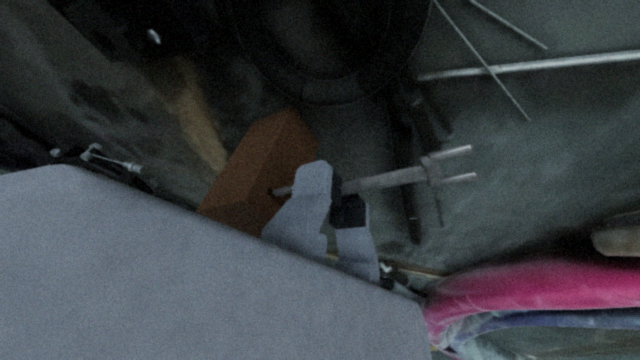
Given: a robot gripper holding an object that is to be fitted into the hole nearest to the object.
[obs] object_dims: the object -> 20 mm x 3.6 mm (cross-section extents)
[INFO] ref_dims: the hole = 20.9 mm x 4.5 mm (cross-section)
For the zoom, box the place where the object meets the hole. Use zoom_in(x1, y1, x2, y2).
zoom_in(240, 100, 430, 290)
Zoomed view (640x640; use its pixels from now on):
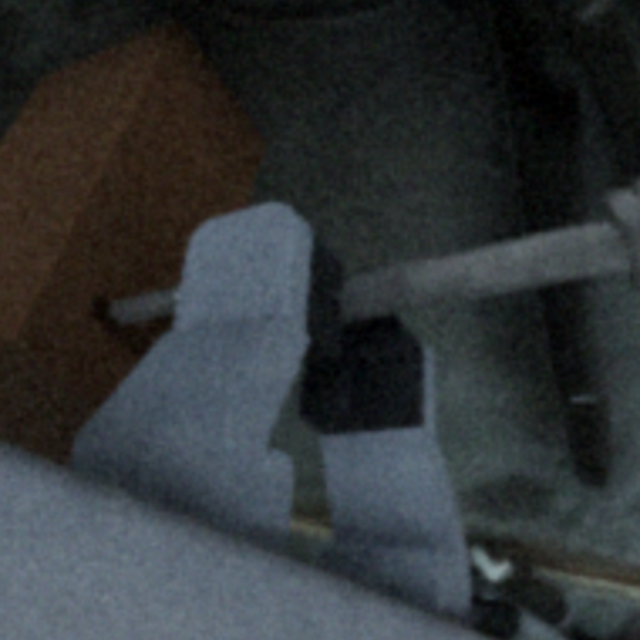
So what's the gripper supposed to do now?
Roll the object 2° anticlockwise, as seen from its tail end. Move the object 1.0 mm toward the top of the picture and 1.7 mm nearer to the camera. Then push it straight in.
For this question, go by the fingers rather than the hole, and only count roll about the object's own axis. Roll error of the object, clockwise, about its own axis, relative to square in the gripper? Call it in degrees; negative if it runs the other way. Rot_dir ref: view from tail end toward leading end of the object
14
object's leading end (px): [138, 340]
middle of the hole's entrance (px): [128, 336]
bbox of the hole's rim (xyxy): [90, 297, 164, 373]
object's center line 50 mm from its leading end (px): [393, 289]
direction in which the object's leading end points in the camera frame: [-0.84, 0.20, 0.50]
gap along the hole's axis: 0.7 mm
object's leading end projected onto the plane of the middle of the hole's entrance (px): [135, 340]
